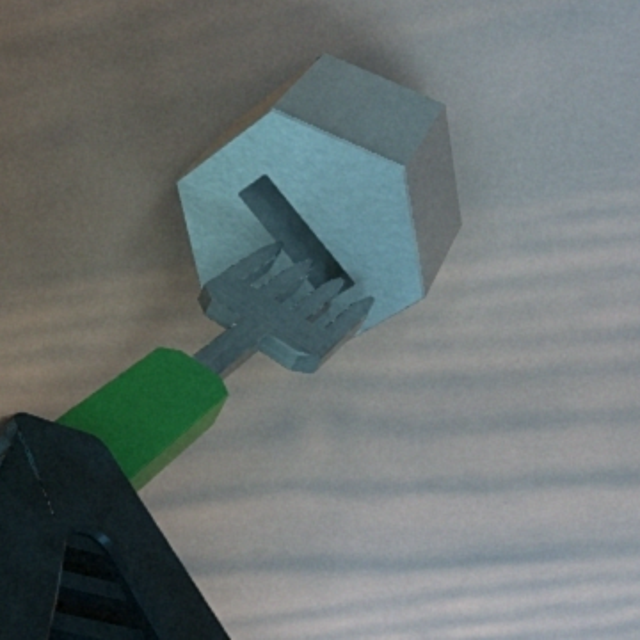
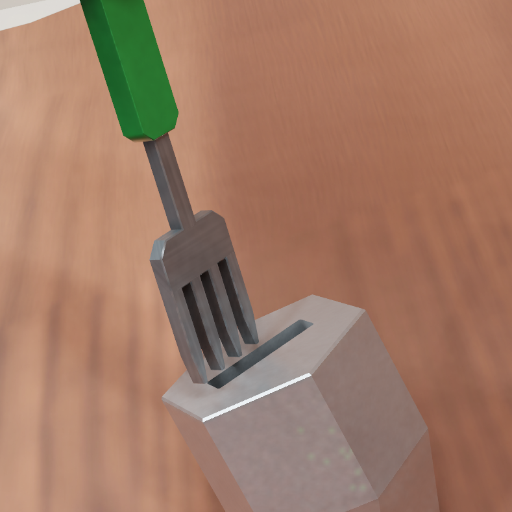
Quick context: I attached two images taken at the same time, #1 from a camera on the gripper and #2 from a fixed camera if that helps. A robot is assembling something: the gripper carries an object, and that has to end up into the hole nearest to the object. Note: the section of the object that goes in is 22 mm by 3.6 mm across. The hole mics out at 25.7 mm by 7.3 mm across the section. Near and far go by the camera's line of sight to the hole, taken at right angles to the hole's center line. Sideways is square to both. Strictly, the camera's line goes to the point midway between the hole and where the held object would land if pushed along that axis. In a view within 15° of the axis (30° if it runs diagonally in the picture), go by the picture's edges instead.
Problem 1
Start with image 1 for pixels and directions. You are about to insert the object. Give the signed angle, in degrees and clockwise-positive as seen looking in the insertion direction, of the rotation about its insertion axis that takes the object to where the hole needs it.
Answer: +27°

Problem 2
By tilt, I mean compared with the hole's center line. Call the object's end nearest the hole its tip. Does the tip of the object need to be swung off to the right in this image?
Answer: No.

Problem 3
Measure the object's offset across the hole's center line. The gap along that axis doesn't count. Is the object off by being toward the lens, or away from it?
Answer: Away from the lens, 2 mm.

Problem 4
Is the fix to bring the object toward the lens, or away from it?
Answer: Toward the lens, 2 mm.

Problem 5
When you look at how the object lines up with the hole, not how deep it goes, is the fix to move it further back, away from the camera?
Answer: No

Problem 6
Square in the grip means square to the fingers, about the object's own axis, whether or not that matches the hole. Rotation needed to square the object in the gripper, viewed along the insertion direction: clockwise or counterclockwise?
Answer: Clockwise

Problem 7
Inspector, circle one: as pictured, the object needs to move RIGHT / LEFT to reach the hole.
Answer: Left

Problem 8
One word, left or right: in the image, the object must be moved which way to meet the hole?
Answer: left

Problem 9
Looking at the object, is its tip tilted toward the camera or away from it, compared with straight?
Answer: away
